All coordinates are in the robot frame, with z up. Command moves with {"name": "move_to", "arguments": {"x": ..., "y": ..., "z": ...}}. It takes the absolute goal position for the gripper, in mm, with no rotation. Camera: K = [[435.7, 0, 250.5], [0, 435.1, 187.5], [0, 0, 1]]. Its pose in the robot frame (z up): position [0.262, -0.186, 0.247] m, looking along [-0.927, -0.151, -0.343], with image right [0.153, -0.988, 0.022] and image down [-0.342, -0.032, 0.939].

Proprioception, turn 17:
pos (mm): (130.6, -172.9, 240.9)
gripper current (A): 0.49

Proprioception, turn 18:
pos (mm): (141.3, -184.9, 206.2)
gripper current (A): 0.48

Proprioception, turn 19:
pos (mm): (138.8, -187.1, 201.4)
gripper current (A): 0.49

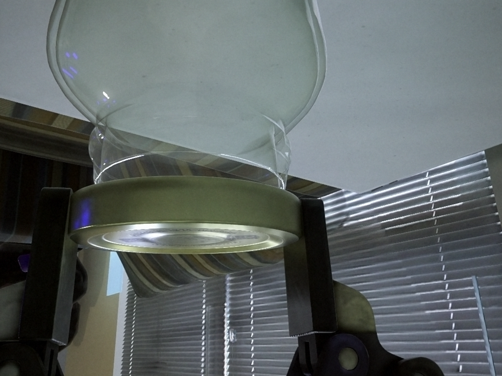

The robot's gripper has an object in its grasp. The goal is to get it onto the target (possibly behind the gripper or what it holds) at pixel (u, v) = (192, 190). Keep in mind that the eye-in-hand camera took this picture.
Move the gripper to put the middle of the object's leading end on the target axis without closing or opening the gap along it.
{"name": "move_to", "arguments": {"x": 138.7, "y": -188.0, "z": 201.4}}
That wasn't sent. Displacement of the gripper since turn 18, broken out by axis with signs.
(-2.5, -2.2, -4.8)
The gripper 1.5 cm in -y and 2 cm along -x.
{"name": "move_to", "arguments": {"x": 118.8, "y": -202.1, "z": 201.4}}
